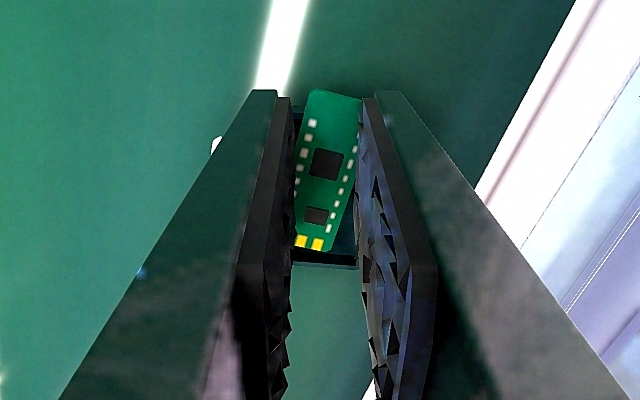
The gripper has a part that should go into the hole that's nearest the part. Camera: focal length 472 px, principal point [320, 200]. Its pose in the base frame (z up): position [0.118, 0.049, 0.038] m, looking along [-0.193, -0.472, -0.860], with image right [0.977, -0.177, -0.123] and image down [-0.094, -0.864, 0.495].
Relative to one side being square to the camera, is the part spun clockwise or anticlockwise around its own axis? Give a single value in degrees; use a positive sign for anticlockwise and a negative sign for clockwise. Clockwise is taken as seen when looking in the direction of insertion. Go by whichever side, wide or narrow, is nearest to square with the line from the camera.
-16
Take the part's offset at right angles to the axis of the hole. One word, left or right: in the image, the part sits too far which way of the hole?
left
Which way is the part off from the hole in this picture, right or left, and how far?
Left, 2 mm
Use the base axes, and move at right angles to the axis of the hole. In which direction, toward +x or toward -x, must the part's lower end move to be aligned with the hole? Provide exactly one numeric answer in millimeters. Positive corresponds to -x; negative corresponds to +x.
1
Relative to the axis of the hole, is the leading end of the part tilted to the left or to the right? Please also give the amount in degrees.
7° left
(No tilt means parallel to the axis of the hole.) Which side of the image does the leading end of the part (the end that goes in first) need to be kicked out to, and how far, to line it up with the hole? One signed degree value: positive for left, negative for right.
-7°
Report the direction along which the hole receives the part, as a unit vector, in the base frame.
[0.00, 0.00, -1.00]
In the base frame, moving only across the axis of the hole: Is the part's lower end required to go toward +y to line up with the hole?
No
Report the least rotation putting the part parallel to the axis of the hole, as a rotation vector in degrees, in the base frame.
[-2, -7, 0]
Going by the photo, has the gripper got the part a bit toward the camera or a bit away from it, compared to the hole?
A bit toward the camera, 8 mm.
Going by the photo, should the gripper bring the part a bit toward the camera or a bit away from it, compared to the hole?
A bit away from the camera, 8 mm.
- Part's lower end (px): [321, 175]
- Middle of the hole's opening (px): [325, 198]
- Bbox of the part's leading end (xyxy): [271, 86, 379, 249]
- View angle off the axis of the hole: 30°
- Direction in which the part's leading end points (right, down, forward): [-0.01, -0.50, 0.86]
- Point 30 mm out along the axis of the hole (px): [300, 308]
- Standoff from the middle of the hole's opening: 7 mm
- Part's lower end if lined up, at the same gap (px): [321, 216]
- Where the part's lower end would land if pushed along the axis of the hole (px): [325, 159]
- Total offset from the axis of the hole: 8 mm
